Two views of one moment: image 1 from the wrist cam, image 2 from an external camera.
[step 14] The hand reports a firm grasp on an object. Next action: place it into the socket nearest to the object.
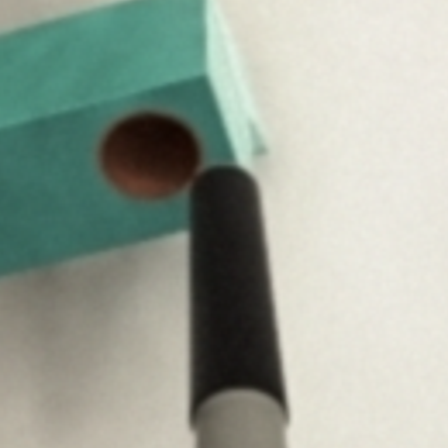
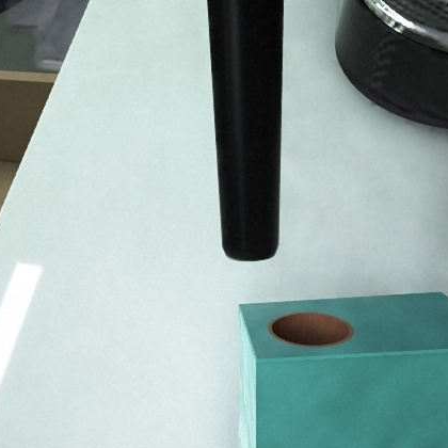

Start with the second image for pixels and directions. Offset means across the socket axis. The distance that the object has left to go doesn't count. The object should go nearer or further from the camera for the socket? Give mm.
Further, 4.7 mm.

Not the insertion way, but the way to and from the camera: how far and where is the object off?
4.7 mm too close to the camera

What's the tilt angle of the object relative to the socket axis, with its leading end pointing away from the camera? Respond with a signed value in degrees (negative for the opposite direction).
-1

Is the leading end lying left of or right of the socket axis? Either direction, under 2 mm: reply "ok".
left
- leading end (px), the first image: (224, 184)
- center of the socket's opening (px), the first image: (150, 156)
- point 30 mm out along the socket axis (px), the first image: (147, 267)
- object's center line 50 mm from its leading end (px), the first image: (239, 412)
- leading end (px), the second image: (250, 259)
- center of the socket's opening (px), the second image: (309, 328)
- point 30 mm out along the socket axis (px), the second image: (315, 185)
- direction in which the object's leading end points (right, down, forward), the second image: [0.09, 0.93, 0.36]
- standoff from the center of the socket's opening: 0.0168 m
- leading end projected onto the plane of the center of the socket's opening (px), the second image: (251, 336)
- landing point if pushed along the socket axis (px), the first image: (221, 126)

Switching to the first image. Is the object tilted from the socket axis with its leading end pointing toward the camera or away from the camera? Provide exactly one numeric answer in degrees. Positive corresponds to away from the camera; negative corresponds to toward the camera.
-1
